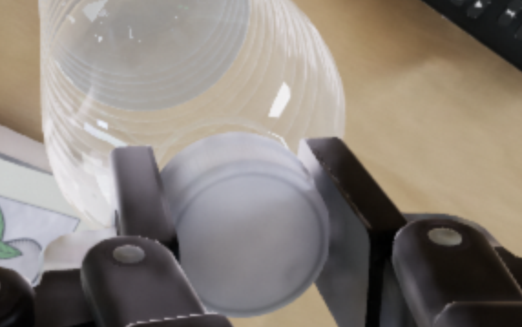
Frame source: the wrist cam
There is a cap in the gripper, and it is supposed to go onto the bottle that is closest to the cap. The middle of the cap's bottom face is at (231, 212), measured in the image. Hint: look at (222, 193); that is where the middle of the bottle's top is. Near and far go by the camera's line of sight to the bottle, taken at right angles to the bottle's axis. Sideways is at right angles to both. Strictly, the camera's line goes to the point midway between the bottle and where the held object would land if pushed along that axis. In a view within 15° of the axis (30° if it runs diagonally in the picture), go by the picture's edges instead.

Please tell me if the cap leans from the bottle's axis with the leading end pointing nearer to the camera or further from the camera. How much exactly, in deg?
Further, 0.9°

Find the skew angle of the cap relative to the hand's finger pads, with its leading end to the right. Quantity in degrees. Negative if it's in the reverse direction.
0.1
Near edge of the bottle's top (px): (193, 125)
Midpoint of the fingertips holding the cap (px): (222, 191)
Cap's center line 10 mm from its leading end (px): (243, 238)
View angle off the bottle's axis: 26.3°
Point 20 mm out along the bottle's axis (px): (245, 247)
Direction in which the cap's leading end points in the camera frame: [-0.05, -0.31, 0.95]
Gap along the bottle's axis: 7.8 mm
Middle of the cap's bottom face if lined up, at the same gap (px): (231, 213)
